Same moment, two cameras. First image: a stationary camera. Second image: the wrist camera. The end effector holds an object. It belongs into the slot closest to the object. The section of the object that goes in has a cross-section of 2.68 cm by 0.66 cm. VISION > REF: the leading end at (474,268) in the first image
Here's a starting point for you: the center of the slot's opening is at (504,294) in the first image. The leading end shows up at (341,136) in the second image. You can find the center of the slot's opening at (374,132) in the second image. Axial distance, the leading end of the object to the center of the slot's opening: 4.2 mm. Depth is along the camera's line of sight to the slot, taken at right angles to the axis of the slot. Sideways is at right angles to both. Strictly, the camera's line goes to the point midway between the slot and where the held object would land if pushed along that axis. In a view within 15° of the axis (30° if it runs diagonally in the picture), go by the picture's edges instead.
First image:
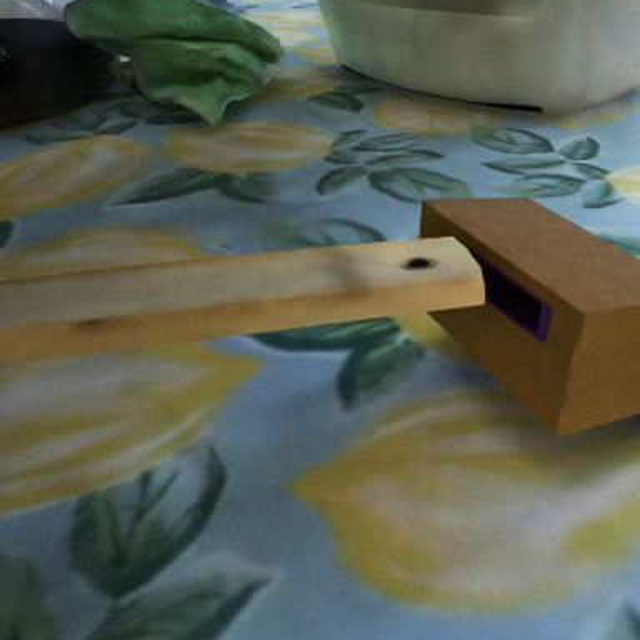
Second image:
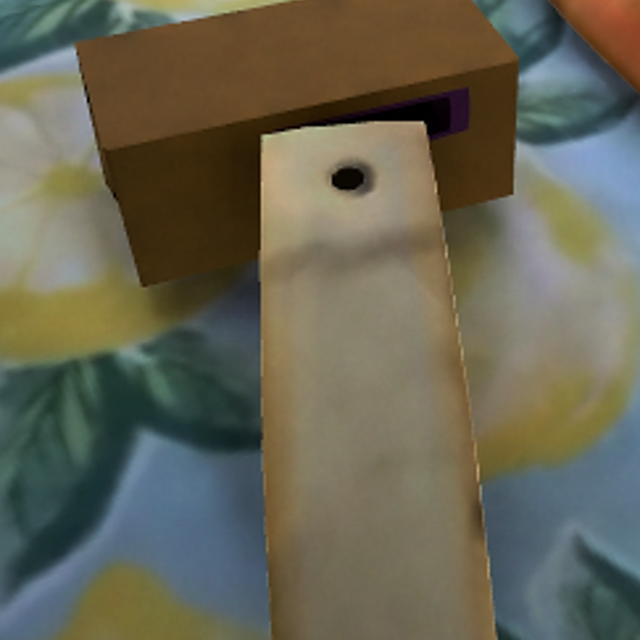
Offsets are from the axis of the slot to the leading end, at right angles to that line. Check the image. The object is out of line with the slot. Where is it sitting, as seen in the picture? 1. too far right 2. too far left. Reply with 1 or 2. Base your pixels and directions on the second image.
2
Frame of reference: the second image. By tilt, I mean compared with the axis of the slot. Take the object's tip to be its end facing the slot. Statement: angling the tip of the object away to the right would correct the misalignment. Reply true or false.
false
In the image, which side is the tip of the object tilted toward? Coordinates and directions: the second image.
Right
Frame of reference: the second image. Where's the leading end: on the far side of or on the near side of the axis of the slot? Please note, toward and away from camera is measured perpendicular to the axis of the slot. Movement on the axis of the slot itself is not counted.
near side
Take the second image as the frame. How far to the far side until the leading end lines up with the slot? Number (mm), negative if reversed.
+5.9
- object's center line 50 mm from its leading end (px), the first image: (232,294)
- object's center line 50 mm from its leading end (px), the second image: (365,391)
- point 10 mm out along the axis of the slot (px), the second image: (393,165)
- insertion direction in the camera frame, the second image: [-0.36, -0.65, 0.67]
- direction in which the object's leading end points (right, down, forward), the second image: [-0.12, -0.78, 0.62]
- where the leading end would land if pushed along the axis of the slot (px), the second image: (333,122)
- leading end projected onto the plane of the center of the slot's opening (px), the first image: (490,267)
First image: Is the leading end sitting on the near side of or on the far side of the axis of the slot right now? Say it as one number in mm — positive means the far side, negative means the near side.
+4.4
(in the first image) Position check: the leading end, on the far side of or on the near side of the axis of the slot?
far side
